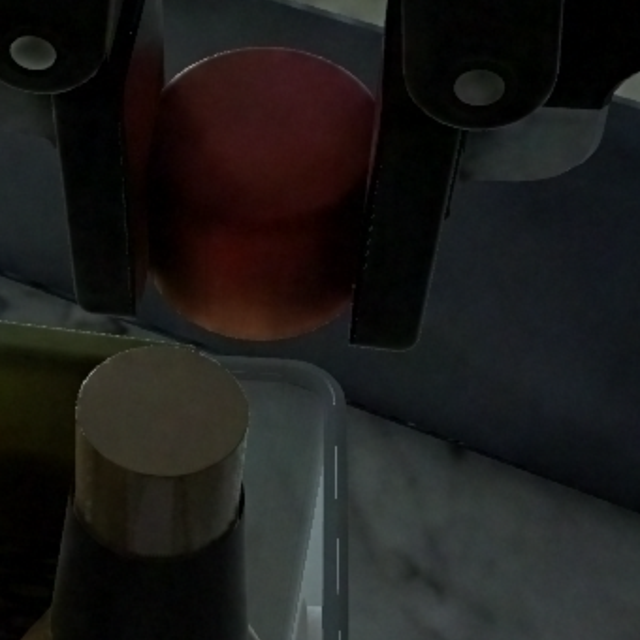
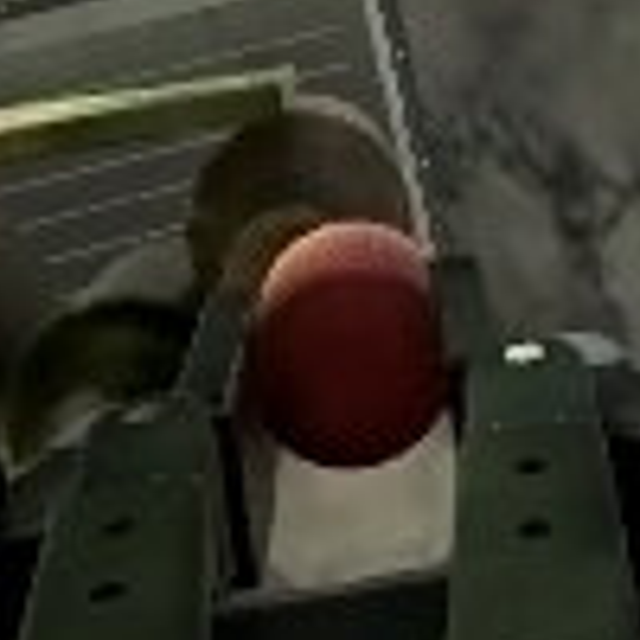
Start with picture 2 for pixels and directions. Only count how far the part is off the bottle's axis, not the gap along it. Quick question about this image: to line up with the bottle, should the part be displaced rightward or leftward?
It should be displaced leftward.
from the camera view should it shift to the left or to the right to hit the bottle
to the left
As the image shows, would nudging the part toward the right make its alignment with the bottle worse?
Yes
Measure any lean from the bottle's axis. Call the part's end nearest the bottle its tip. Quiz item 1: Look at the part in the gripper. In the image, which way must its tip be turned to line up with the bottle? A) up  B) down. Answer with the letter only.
B
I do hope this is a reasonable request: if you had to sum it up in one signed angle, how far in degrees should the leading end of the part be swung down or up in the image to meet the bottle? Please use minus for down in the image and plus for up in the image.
-8.8°
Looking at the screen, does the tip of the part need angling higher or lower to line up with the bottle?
Lower
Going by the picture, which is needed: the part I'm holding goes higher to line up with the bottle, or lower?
lower
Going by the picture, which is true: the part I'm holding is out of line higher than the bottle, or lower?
higher
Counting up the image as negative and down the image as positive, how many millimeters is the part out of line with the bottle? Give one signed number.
-2.5 mm
